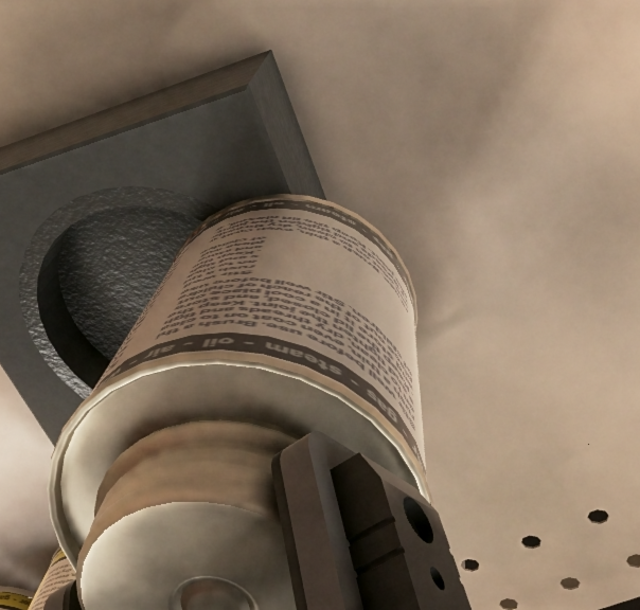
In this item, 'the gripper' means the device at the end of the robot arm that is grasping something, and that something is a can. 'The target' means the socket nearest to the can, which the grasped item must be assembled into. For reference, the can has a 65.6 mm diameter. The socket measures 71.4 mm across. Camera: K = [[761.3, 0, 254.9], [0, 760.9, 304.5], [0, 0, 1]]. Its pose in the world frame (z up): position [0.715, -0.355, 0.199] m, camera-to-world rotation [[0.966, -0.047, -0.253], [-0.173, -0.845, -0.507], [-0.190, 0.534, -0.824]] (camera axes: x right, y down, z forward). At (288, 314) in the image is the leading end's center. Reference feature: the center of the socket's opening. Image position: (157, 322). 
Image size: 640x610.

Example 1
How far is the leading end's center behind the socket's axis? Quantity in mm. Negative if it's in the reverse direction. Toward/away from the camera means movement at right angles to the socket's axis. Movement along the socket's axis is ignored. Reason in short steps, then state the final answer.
Leading end at (288, 314), socket at (157, 322)
Gap along the axis ≈ 4.7 mm
Pushed straight in, it lands at (290, 304)
Its miss has a component of 67.0 px toward the viewer
Scale that way ≈ 2.97 px/mm
Offset = 67.0 / 2.97 = 22.6 mm
Answer: -22.6

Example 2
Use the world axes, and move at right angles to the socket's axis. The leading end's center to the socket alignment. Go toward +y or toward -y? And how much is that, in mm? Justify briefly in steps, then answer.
Move to the right ≈ -31.6 mm, along [0.87, -0.50, 0.00]
Move away from the viewer ≈ 22.6 mm, along [-0.50, -0.87, 0.00]
y: -31.6 × -0.5 + 22.6 × -0.87 = -3.9 mm
Answer: 3.9 mm -y

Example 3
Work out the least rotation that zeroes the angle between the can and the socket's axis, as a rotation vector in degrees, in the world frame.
[6, -3, 0]

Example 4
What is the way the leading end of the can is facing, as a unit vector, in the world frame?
[-0.06, -0.11, -0.99]

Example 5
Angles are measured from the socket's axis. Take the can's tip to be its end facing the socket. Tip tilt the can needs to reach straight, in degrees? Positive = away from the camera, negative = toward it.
-7°

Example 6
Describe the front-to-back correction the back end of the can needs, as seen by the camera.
Leaning away from the camera
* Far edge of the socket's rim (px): (127, 408)
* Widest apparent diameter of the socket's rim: 258 px
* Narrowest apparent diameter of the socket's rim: 200 px
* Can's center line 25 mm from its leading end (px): (276, 362)
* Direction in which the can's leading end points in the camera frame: [0.15, -0.44, 0.89]
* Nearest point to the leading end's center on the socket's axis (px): (152, 331)
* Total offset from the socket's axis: 38.9 mm
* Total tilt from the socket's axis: 7°
